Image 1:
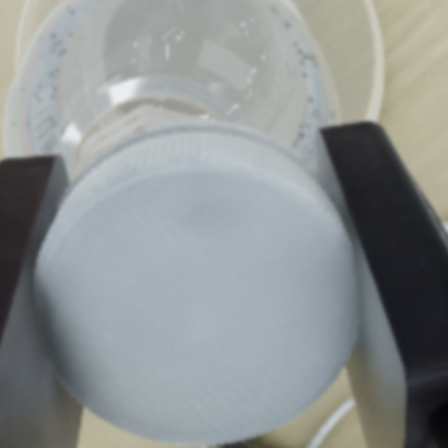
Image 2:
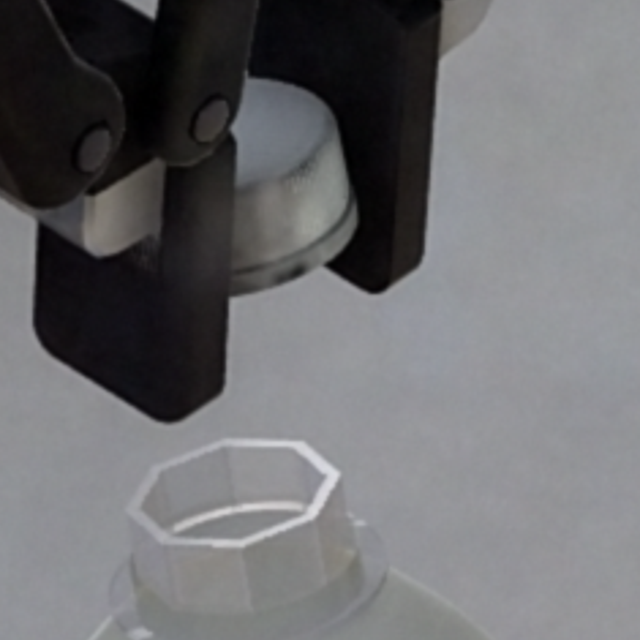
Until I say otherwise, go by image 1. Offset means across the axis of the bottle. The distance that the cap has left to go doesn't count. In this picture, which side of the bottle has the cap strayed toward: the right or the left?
It has strayed toward the right.

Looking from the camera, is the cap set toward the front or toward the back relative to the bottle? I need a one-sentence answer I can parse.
It is set toward the front.

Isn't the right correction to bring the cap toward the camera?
No

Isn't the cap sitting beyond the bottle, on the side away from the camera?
No
